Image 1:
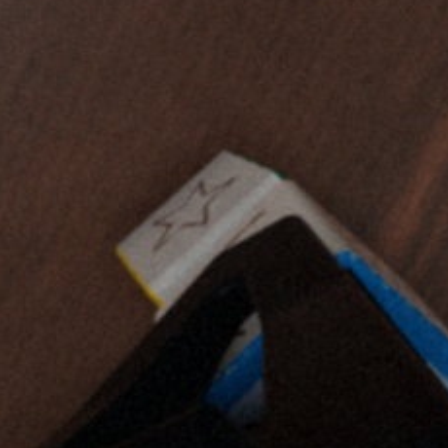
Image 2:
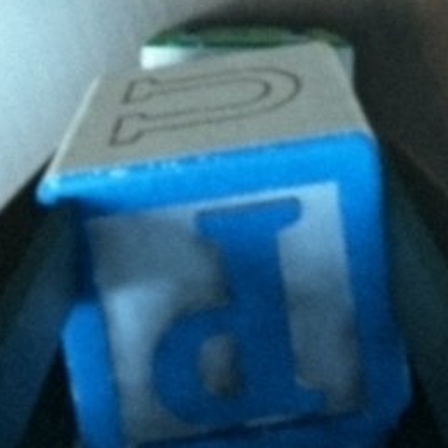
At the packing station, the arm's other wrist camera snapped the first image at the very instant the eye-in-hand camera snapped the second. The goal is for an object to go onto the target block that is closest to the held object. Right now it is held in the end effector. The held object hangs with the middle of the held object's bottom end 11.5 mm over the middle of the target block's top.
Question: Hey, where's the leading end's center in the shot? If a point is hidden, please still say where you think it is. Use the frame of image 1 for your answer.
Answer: [284, 301]

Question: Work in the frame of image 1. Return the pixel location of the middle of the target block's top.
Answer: [267, 291]

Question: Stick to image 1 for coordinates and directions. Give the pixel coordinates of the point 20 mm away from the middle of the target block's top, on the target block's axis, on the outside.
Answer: [315, 329]

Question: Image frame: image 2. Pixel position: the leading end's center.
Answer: [229, 170]

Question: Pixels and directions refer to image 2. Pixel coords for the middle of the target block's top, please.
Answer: [247, 151]

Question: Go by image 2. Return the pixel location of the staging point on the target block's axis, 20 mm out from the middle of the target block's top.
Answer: [252, 189]

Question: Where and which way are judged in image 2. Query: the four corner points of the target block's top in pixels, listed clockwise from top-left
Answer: [142, 41], [352, 41], [354, 263], [139, 264]

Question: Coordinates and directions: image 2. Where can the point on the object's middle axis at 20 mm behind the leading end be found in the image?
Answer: [229, 256]

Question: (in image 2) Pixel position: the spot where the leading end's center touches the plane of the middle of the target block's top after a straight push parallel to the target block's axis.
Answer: [229, 150]

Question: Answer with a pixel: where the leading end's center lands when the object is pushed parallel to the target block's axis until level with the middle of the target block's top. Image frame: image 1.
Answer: [259, 280]

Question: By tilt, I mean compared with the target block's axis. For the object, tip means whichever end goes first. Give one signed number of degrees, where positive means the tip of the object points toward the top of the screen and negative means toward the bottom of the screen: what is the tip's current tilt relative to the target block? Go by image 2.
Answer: 11

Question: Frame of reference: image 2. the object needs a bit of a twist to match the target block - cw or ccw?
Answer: cw

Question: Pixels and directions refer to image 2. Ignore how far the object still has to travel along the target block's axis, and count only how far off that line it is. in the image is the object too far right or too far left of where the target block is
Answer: too far left

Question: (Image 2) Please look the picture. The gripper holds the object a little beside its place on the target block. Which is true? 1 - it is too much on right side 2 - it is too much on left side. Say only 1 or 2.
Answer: 2

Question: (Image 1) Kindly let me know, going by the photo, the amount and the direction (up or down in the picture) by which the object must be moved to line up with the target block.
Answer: Down, 2.1 mm

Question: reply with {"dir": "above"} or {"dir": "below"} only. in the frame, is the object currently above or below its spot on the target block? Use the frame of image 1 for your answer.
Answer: {"dir": "above"}
